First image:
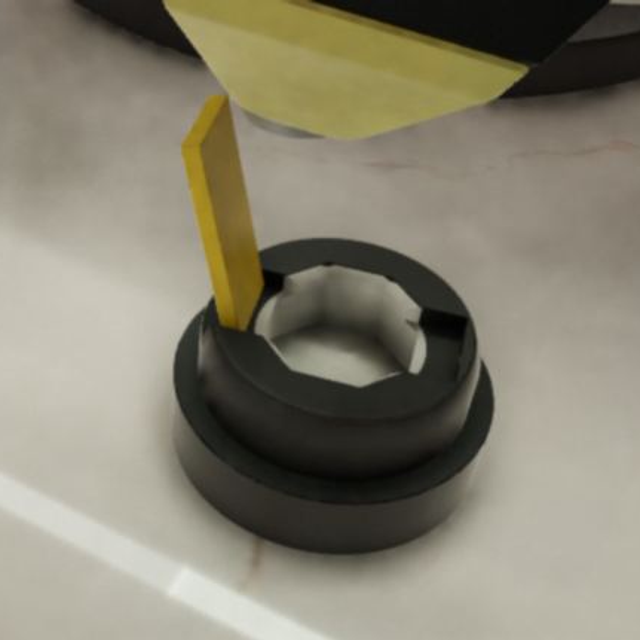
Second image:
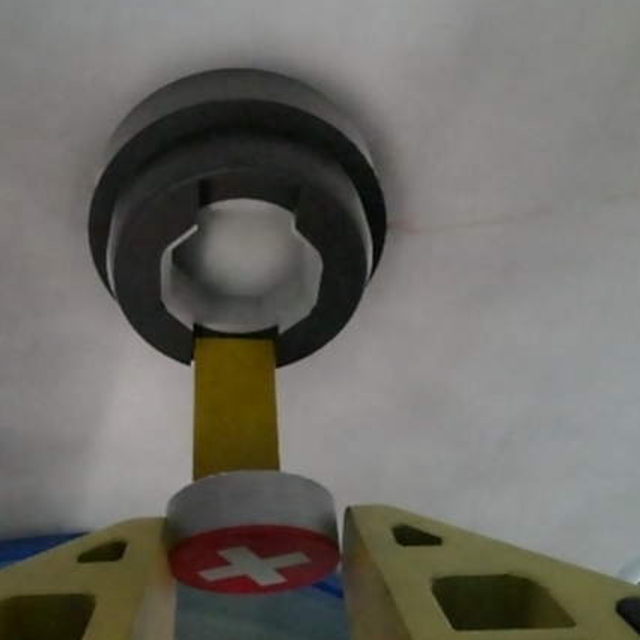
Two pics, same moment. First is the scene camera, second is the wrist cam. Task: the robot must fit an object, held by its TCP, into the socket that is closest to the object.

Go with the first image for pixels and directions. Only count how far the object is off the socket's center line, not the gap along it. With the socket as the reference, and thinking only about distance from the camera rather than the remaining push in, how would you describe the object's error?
Further from the camera than the target
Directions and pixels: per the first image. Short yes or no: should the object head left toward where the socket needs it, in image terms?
No
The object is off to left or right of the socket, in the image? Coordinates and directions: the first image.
Left
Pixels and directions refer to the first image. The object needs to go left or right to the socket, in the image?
Right
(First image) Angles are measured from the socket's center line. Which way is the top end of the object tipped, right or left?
It's tipped left.
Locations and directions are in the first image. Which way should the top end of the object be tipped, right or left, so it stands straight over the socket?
It should be tipped right.
